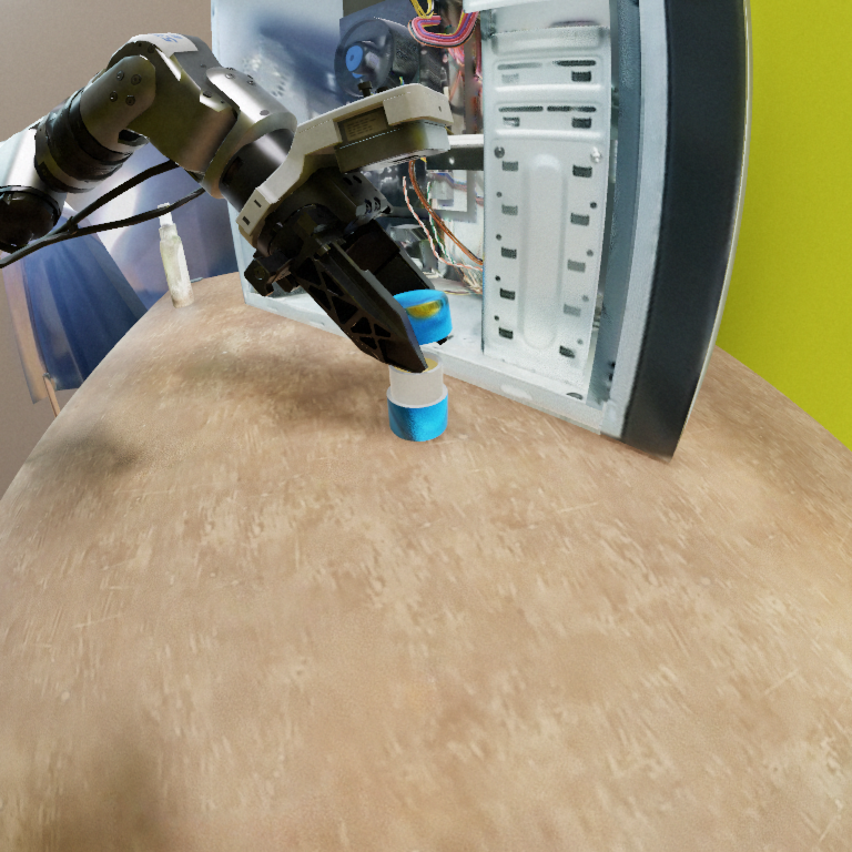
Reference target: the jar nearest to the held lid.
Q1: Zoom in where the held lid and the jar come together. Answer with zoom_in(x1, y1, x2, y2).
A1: zoom_in(360, 260, 480, 380)
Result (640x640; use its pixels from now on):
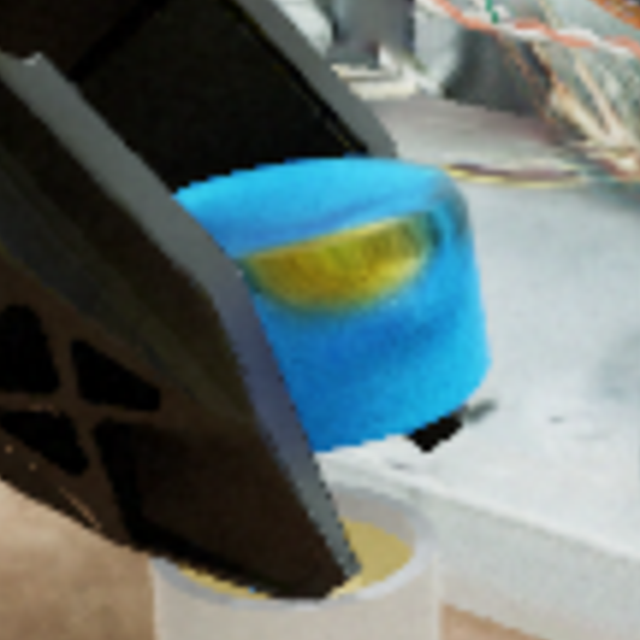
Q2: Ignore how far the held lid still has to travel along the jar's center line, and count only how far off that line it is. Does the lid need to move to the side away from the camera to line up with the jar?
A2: No
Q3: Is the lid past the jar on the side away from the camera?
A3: Yes
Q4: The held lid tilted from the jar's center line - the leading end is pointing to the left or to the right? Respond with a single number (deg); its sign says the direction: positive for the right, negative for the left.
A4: +7
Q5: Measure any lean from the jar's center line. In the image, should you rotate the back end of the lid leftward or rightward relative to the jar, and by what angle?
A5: Rightward, 7°
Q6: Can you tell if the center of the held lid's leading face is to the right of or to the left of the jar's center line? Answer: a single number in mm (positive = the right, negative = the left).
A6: +3
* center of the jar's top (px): (294, 543)
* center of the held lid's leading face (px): (317, 391)
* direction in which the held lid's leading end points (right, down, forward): [0.15, 0.83, 0.54]
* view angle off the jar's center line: 63 degrees
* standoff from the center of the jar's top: 12 mm
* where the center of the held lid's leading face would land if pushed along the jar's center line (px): (322, 501)
